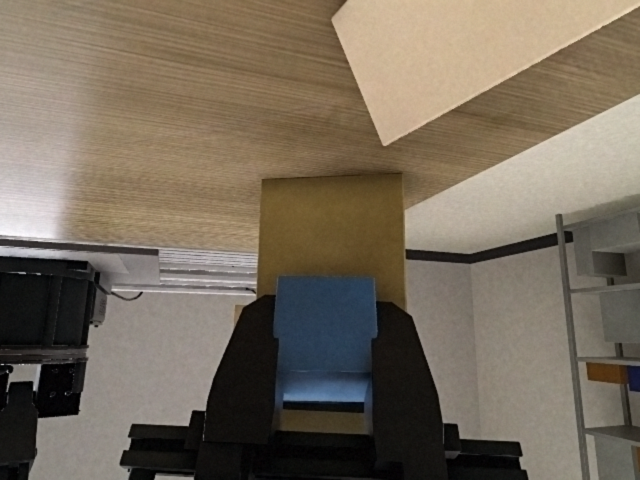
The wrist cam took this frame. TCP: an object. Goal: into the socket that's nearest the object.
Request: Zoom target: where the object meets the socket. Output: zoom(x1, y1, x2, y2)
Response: zoom(230, 230, 440, 440)
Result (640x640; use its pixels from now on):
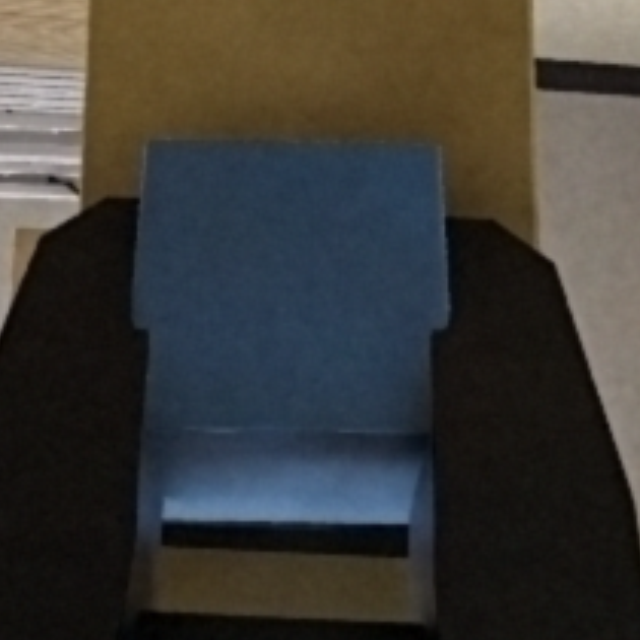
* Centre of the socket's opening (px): (270, 380)
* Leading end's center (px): (287, 387)
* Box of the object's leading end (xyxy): [146, 264, 425, 525]
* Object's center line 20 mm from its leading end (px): (289, 319)
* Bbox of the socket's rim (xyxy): [129, 237, 412, 534]
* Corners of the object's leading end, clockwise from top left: (164, 264), (414, 269), (425, 525), (146, 520)
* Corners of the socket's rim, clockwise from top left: (139, 237), (411, 240), (412, 534), (129, 521)
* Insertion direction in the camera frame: [0.17, 0.20, 0.96]
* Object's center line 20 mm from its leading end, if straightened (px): (254, 399)
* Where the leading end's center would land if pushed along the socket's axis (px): (301, 383)
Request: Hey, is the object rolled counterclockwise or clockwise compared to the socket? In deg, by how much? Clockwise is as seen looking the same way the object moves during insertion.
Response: 2° counterclockwise
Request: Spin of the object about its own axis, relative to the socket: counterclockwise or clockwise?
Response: Counterclockwise
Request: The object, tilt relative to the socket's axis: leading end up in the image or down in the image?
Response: Down
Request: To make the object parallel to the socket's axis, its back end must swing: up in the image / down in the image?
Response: Down
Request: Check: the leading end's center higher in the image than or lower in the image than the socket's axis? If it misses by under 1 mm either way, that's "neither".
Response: neither
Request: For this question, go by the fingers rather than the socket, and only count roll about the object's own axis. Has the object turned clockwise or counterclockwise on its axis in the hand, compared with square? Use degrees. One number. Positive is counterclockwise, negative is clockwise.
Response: +1
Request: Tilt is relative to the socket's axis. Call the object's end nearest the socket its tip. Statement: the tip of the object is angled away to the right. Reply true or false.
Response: false
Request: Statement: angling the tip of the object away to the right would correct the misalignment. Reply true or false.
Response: true
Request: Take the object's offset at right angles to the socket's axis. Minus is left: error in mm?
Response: 3.7 mm
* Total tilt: 25°
